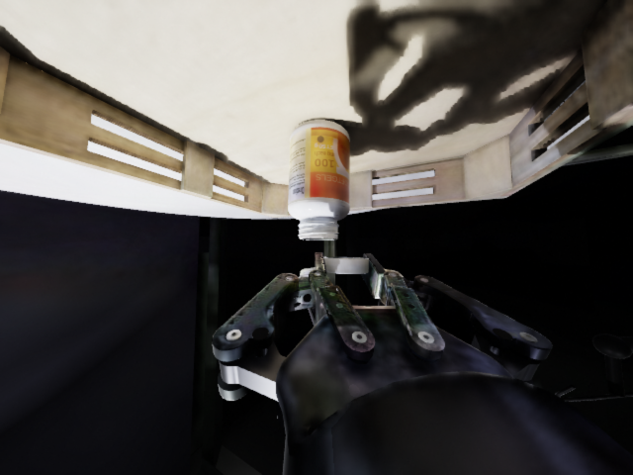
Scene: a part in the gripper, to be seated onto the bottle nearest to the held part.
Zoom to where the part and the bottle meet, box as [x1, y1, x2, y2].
[230, 120, 420, 310]
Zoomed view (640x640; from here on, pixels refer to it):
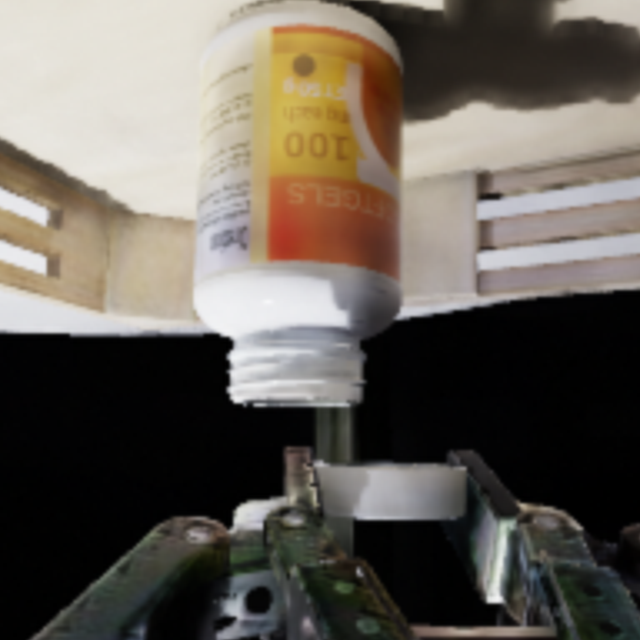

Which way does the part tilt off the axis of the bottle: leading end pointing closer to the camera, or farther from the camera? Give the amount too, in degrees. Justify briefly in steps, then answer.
If it were straight, the part would be seen about 91° from end-on
It's seen about 92° from end-on
Its rear end leans 92 - 91 = 1° farther from the camera, so its leading end points closer to the camera
Answer: closer, 1°

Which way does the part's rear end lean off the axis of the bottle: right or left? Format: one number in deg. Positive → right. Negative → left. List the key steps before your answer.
Leading end at (384, 464)
10 mm back along its center line: (384, 504)
If it were straight, that would be at (384, 504)
The difference has a component of 0.4 px left
At about 4.01 px/mm, that's 0.4 / 4.01 = 0.1 mm
Its rear end leans asin(0.1 / 10) = 1° that way, so its leading end points right
Answer: -1
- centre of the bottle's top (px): (296, 402)
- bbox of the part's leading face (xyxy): [306, 461, 466, 468]
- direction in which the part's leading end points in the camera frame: [0.02, -1.00, 0.07]
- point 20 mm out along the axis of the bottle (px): (295, 477)
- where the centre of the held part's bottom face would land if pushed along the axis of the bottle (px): (385, 401)
